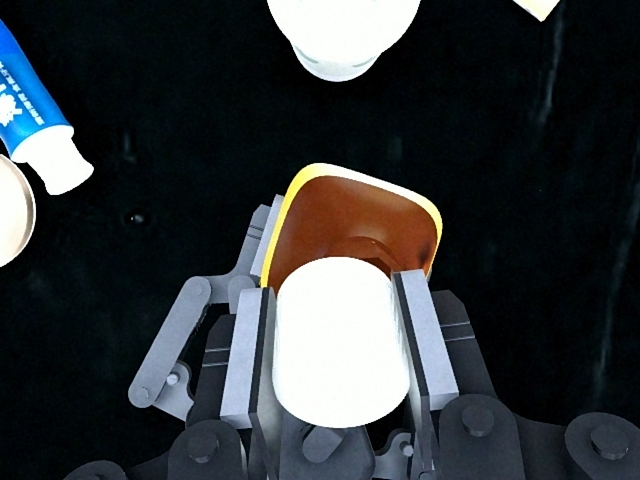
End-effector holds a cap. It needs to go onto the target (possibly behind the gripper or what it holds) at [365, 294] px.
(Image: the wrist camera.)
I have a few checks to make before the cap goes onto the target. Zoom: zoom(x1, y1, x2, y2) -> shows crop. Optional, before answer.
zoom(190, 180, 460, 450)
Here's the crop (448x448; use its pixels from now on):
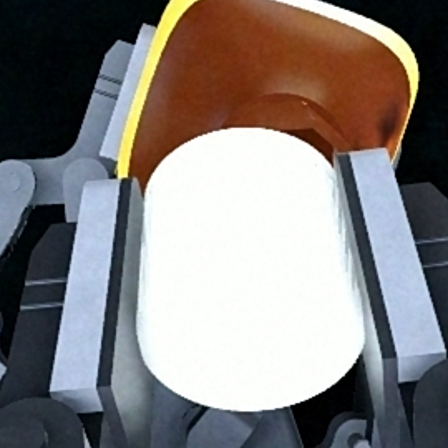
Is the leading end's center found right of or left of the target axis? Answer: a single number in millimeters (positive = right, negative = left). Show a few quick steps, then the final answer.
Leading end at (243,207), target at (290,189)
Gap along the axis ≈ 10.7 mm
Pushed straight on, it lands at (240,190)
Its miss has a component of 49.6 px left
Scale that way ≈ 6.37 px/mm
Offset = 49.6 / 6.37 = 7.8 mm
Final answer: -7.8
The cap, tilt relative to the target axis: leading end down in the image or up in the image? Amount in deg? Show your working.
Leading end at (243,207)
20 mm back along its center line: (250,309)
If it were straight, that would be at (248,246)
The difference has a component of 69.0 px down in the image
At about 7.61 px/mm, that's 69.0 / 7.61 = 9.1 mm
Its back end leans asin(9.1 / 20) = 27° that way, so its leading end points up in the image
Final answer: up, 27°
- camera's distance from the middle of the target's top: 15.1 cm
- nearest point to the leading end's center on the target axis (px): (296,206)
